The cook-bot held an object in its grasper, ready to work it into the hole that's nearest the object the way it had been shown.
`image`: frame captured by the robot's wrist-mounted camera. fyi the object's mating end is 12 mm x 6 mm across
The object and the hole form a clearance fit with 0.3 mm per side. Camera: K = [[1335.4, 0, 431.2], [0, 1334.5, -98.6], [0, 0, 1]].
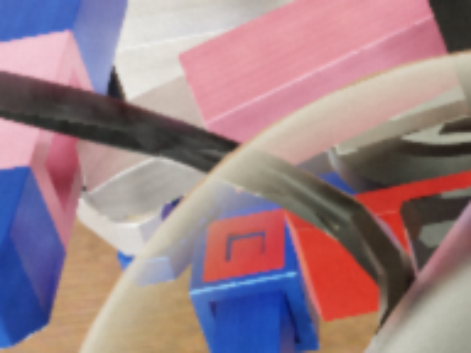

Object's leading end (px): (86, 179)
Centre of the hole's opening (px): (67, 137)
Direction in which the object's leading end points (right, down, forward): [-0.89, 0.41, -0.19]
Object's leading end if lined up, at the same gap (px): (87, 133)
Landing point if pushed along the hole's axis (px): (66, 183)
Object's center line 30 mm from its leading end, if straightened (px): (371, 127)
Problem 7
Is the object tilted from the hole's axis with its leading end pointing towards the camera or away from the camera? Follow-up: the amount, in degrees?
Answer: Towards, 9.8 degrees
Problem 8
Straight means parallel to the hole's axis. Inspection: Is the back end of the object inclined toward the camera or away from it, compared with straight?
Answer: The back end is inclined 9.8° away from the camera.
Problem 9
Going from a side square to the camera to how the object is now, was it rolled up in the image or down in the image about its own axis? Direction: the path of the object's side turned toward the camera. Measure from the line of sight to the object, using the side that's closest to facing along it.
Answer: Down
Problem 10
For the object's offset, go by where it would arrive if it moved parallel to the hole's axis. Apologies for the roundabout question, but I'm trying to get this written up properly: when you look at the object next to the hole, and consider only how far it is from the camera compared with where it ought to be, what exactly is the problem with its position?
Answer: It's too close to the camera
